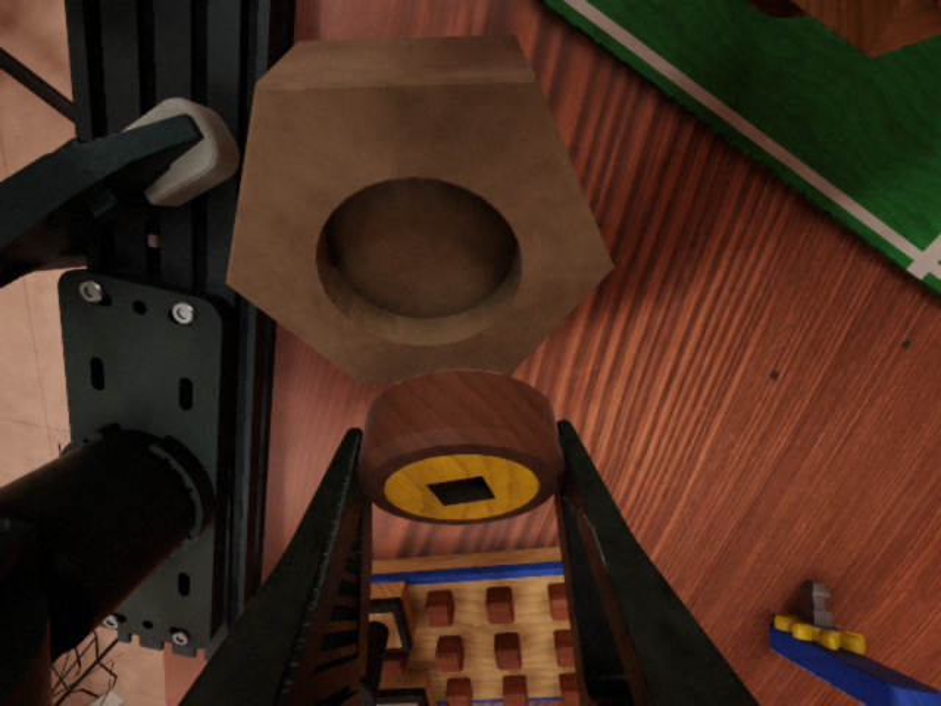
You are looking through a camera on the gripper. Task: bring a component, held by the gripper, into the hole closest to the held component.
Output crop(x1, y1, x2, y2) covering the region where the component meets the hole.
crop(210, 110, 710, 610)
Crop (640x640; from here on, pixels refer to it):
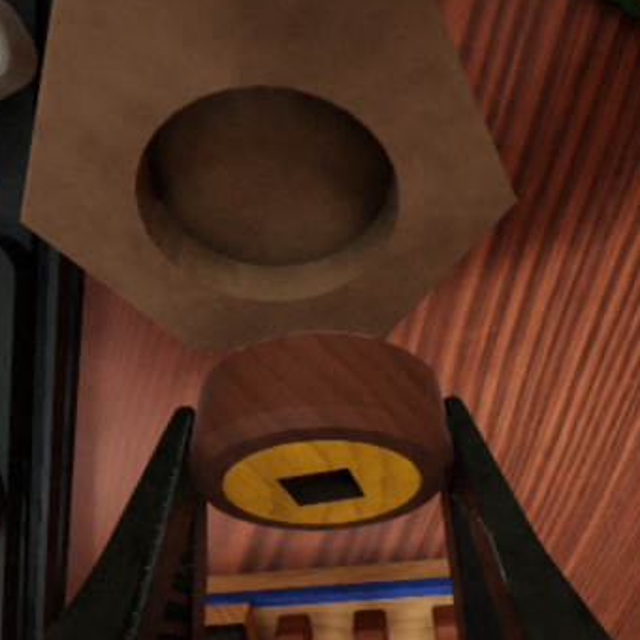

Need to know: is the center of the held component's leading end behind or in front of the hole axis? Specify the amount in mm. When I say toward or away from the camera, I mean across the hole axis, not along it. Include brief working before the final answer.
Leading end at (320, 398), hole at (270, 213)
Gap along the axis ≈ 24.4 mm
Pushed straight in, it lands at (317, 315)
Its miss has a component of 100.4 px away from the viewer
Scale that way ≈ 3.21 px/mm
Offset = 100.4 / 3.21 = 31.3 mm
Answer: 31.3 mm behind

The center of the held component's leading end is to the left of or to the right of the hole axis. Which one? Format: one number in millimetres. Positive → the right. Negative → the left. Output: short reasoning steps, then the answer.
Leading end at (320, 398), hole at (270, 213)
Gap along the axis ≈ 24.4 mm
Pushed straight in, it lands at (317, 315)
Its miss has a component of 46.8 px to the right
Scale that way ≈ 4.42 px/mm
Offset = 46.8 / 4.42 = 10.6 mm
Answer: +10.6

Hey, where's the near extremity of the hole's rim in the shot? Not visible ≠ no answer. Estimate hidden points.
(265, 85)

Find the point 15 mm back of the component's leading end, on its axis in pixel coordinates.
(321, 463)

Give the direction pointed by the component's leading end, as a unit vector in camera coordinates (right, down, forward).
[-0.03, -0.75, 0.66]

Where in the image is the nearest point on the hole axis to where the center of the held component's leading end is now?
(265, 300)
